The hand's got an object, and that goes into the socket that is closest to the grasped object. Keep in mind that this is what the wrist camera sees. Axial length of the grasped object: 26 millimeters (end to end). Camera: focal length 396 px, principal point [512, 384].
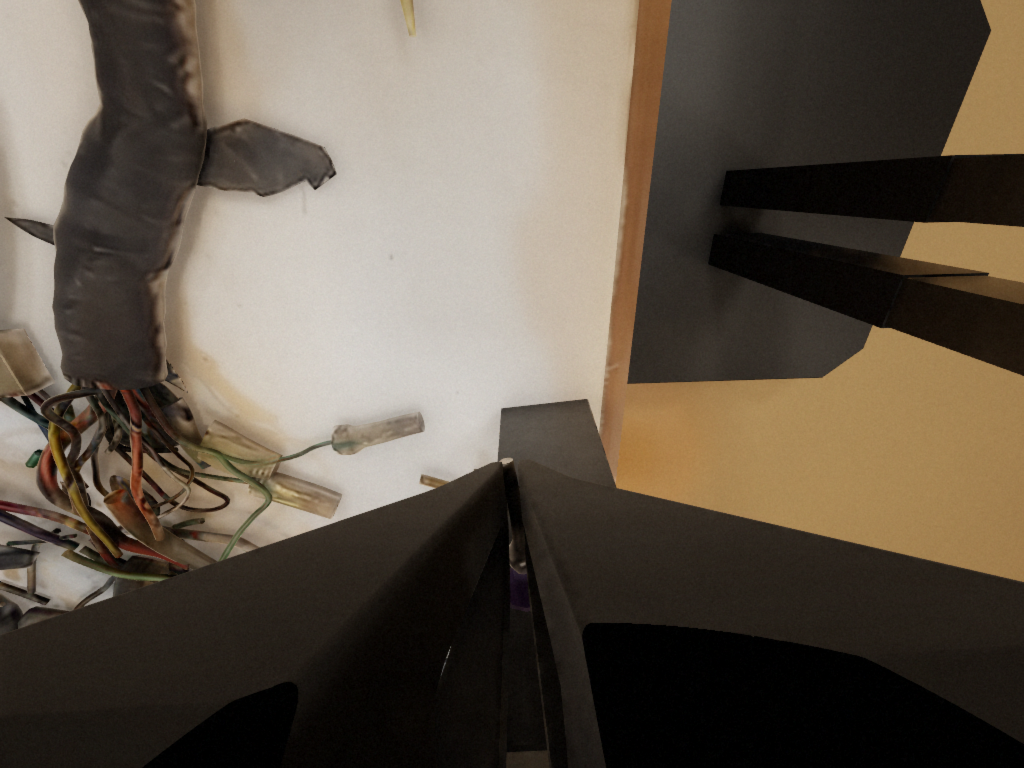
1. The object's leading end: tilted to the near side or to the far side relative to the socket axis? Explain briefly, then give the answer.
If it were straight, the object would be seen about 39° from end-on
It's seen about 53° from end-on
Its rear end leans 53 - 39 = 14° to the far side, so its leading end points to the near side
Answer: near side

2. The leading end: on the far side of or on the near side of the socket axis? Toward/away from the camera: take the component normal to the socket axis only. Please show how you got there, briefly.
Leading end at [523, 568], socket at [526, 585]
Gap along the axis ≈ 3.1 mm
Pushed straight in, it lands at [525, 577]
Its miss has a component of 7.8 px to the far side
Scale that way ≈ 3.9 px/mm
Offset = 7.8 / 3.9 = 2.0 mm
Answer: far side

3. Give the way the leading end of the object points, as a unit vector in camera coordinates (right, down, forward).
[0.17, 0.96, 0.20]

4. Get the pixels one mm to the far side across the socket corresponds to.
4.0

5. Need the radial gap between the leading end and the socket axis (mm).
2.0

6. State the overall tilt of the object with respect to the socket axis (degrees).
15
